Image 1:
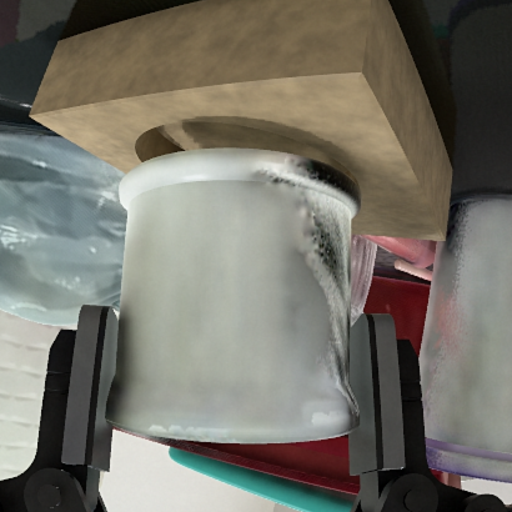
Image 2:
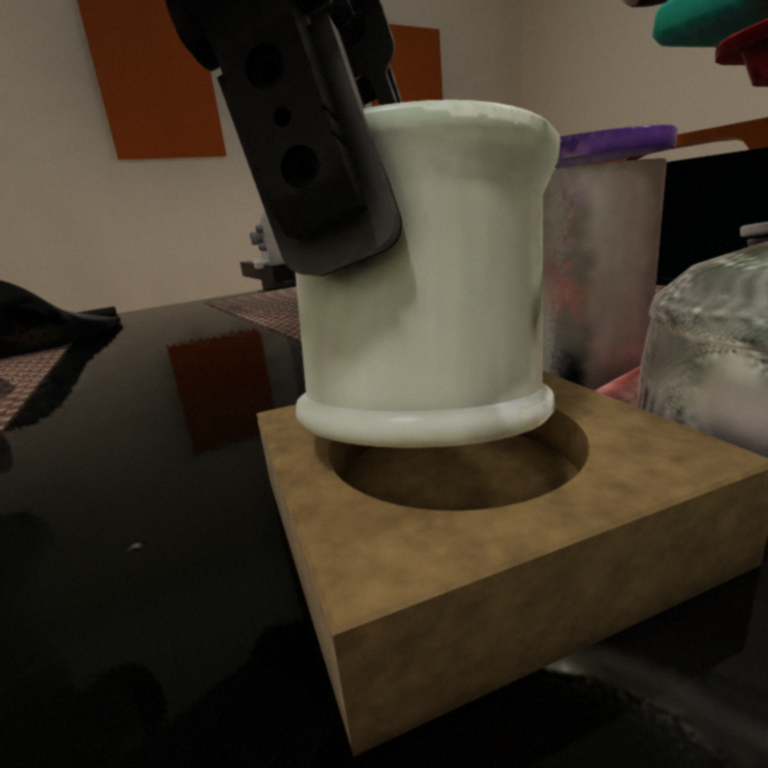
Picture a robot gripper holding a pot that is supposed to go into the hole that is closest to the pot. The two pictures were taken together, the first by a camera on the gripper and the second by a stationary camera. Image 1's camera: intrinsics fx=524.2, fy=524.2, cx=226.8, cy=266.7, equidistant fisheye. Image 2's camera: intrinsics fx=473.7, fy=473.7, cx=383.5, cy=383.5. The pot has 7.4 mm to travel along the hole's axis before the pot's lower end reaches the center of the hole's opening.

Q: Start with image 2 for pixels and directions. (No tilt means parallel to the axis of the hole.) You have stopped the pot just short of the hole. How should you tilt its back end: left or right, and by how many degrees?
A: Left, 2°
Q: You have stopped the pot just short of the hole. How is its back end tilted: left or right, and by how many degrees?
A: Right, 2°
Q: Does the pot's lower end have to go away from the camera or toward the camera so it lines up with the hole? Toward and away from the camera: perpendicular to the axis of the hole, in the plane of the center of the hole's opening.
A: toward
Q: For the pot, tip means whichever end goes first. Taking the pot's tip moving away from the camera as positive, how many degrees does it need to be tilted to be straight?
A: 10°
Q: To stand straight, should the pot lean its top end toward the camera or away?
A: toward
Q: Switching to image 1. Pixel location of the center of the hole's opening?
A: (245, 175)
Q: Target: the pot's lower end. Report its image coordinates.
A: (240, 191)
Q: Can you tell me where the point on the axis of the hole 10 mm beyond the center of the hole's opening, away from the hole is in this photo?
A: (238, 208)
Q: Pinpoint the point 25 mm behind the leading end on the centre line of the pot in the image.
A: (236, 283)
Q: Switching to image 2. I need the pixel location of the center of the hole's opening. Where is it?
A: (452, 436)
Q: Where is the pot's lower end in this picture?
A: (422, 410)
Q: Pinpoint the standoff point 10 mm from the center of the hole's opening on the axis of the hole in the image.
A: (450, 400)
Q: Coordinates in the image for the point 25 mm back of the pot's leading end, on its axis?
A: (418, 313)
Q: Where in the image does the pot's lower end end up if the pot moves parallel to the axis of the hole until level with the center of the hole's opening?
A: (424, 436)
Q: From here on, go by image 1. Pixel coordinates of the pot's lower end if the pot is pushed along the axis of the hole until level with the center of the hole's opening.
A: (246, 166)
